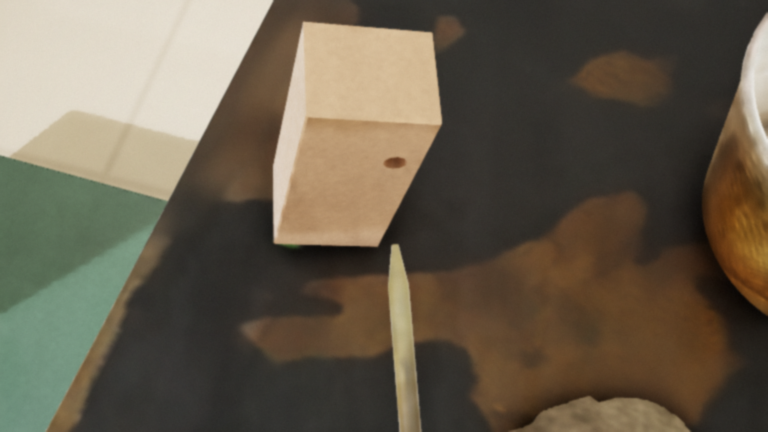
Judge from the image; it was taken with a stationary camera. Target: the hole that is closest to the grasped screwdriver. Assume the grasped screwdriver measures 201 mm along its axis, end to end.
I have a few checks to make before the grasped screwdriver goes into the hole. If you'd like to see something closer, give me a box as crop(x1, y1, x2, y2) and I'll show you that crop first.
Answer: crop(240, 70, 500, 330)
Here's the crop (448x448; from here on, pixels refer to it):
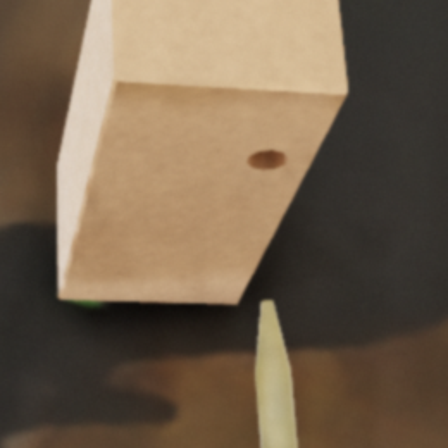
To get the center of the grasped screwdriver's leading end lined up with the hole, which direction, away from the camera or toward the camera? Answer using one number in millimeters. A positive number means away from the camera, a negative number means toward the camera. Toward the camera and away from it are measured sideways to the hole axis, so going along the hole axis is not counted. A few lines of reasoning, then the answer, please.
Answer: Leading end at (267, 301), hole at (267, 160)
Gap along the axis ≈ 30.2 mm
Pushed straight in, it lands at (255, 145)
Its miss has a component of 15.8 px toward the camera
Scale that way ≈ 2.69 px/mm
Offset = 15.8 / 2.69 = 5.9 mm
=> 5.9
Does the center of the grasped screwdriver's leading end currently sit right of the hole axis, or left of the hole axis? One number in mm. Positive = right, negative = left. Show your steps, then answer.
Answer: Leading end at (267, 301), hole at (267, 160)
Gap along the axis ≈ 30.2 mm
Pushed straight in, it lands at (255, 145)
Its miss has a component of 11.2 px left
Scale that way ≈ 5.58 px/mm
Offset = 11.2 / 5.58 = 2.0 mm
=> -2.0
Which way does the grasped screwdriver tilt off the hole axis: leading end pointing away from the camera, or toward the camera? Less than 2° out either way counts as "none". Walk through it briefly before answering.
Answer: Leading end at (267, 301)
10 mm back along its center line: (272, 360)
If it were straight, that would be at (271, 356)
The difference has a component of 4.7 px away from the camera
At about 2.14 px/mm, that's 4.7 / 2.14 = 2.2 mm
Its back end leans asin(2.2 / 10) = 13° that way, so its leading end points toward the camera
=> toward
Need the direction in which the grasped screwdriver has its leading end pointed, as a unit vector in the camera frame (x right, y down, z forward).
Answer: [-0.09, -0.97, 0.21]
